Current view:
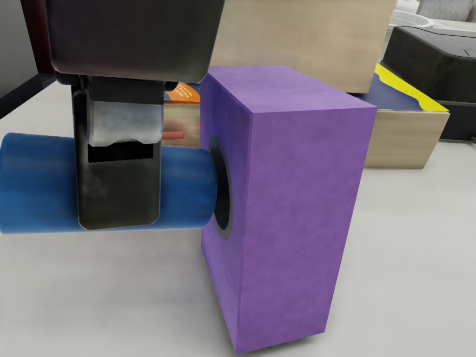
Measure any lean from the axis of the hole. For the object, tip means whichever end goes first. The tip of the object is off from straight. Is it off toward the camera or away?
away
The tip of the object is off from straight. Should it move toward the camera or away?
toward
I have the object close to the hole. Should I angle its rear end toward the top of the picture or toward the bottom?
Bottom
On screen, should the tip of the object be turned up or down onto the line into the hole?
up
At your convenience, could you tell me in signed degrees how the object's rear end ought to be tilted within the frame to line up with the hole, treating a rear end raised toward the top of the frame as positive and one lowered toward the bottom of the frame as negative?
-7°
